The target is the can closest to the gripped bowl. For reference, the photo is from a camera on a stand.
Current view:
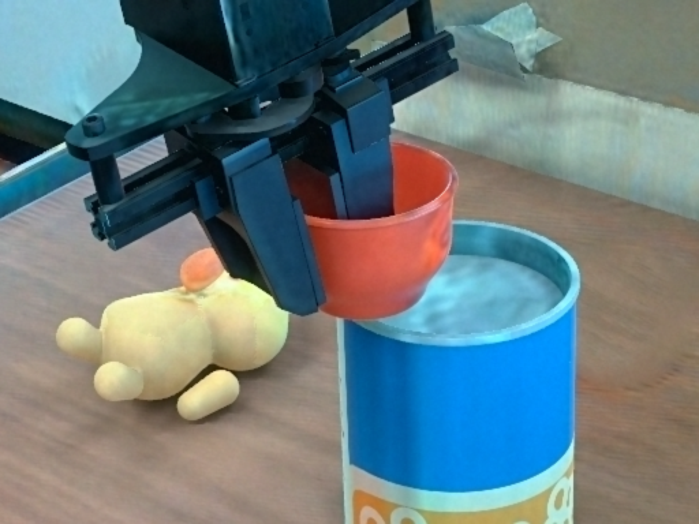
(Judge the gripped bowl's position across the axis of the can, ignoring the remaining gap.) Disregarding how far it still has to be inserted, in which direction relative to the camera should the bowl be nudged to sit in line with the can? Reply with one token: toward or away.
away
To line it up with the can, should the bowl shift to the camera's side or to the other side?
the other side
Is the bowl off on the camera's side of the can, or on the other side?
the camera's side
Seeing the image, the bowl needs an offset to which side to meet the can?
The right
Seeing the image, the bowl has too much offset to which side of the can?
The left
